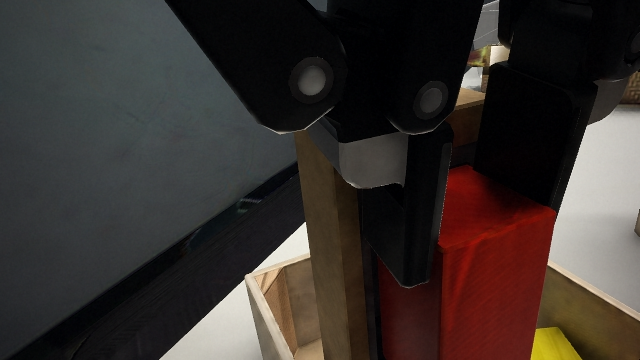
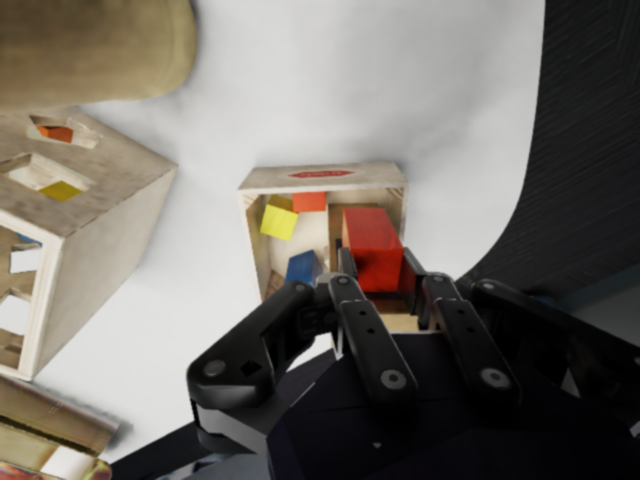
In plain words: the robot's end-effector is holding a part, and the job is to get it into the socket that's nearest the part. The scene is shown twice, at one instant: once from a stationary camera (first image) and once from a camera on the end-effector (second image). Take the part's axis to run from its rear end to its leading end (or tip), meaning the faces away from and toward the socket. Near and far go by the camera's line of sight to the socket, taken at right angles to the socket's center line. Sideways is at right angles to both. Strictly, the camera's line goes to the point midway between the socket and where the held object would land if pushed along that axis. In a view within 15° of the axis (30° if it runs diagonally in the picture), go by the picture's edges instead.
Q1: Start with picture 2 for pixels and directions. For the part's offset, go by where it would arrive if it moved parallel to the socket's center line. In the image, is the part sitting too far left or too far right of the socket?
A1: Right
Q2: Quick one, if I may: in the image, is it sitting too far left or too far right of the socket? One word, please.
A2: right
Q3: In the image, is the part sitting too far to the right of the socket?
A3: Yes
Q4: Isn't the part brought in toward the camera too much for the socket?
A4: Yes
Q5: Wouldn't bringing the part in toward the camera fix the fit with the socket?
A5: No
